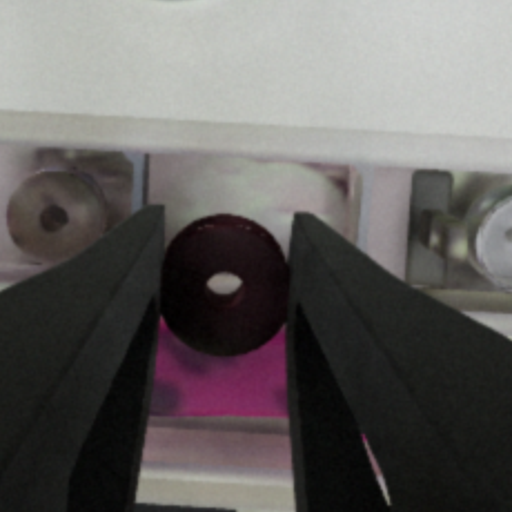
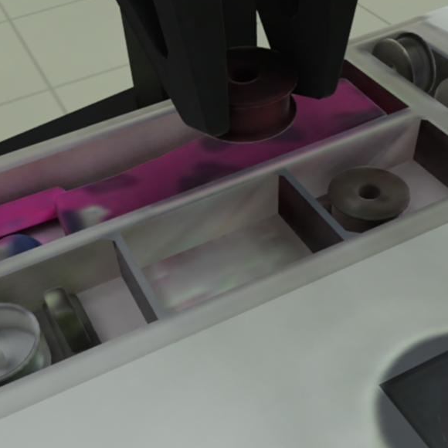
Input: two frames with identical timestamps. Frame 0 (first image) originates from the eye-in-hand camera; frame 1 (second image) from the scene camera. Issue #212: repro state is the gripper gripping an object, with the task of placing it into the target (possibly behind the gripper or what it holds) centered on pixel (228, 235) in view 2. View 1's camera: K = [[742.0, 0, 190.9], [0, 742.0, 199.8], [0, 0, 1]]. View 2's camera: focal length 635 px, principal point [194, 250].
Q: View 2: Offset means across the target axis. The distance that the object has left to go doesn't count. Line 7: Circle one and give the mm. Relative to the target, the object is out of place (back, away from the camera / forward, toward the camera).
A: Back, away from the camera, 3.1 mm
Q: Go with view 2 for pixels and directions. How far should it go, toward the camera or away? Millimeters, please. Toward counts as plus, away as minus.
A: +3.1 mm
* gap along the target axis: 31.8 mm
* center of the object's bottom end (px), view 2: [244, 111]
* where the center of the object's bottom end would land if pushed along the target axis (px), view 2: [248, 225]
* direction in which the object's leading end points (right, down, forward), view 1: [0.03, -0.18, 0.98]
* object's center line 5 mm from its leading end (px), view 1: [224, 285]
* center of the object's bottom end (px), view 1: [223, 276]
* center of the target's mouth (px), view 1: [249, 229]
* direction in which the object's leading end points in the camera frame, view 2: [0.08, 0.68, 0.73]
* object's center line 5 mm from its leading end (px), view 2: [243, 89]
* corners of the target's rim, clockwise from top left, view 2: [118, 231], [278, 170], [345, 240], [167, 316]
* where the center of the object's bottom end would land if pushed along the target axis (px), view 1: [221, 231]
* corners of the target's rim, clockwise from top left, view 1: [143, 152], [365, 164], [351, 304], [137, 292]
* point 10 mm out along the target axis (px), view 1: [251, 241]
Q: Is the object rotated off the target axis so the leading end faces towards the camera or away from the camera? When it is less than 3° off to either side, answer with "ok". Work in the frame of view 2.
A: ok
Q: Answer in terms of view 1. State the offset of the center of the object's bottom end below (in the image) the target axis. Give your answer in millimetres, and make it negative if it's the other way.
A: 0.4
